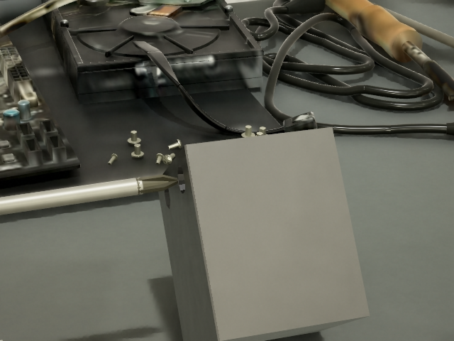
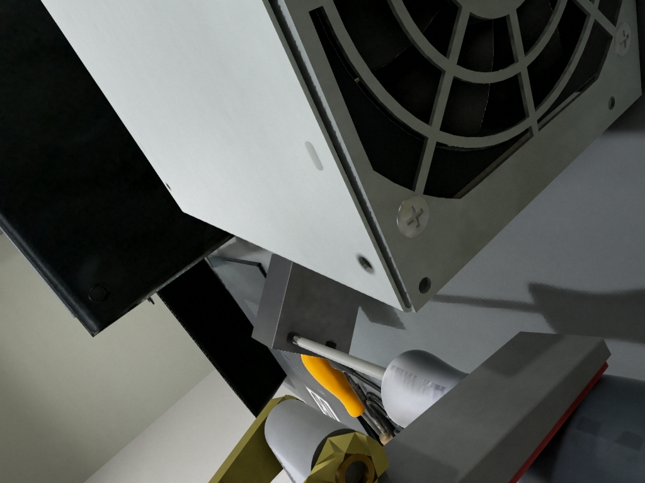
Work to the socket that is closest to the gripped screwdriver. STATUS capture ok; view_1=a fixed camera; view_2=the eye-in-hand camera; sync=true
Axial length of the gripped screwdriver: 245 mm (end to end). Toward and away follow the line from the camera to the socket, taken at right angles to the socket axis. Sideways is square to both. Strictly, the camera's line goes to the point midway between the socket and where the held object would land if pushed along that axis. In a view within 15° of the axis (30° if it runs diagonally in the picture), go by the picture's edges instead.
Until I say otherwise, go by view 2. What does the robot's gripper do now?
It's lined up and straight, so push it straight in.
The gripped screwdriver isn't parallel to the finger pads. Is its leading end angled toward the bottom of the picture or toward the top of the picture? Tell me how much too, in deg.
3.3° up
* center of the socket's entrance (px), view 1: (181, 179)
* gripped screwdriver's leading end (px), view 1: (177, 180)
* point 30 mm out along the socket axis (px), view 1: (91, 191)
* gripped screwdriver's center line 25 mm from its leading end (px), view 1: (102, 191)
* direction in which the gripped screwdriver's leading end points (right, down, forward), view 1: [0.96, -0.14, 0.24]
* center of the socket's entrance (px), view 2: (293, 338)
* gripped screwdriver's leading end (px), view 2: (293, 338)
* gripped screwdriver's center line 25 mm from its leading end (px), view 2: (309, 344)
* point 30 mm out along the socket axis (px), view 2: (310, 346)
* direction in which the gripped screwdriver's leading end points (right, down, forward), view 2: [-0.42, 0.06, 0.91]
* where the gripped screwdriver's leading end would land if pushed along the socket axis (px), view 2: (293, 338)
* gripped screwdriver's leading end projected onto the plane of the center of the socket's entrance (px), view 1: (181, 180)
